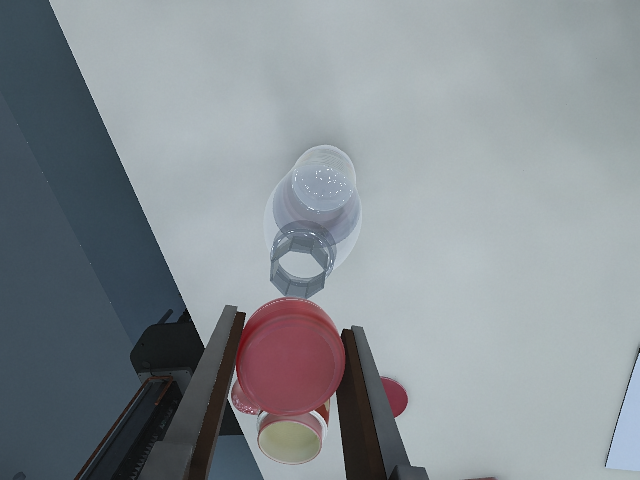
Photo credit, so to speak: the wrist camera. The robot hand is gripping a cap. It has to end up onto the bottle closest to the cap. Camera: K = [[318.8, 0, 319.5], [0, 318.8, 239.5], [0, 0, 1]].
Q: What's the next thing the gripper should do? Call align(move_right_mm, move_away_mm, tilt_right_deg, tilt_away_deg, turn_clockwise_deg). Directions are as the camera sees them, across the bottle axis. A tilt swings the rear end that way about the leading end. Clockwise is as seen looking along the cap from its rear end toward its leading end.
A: align(-3.4, -2.0, -7, 21, 0)
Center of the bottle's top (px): (297, 274)
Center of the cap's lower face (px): (289, 342)
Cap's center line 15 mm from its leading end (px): (291, 363)
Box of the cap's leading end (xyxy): [241, 296, 335, 388]
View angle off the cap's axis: 22°
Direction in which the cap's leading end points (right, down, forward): [-0.14, -0.08, 0.99]
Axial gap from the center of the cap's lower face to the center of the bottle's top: 41 mm
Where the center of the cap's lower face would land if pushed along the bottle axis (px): (304, 280)
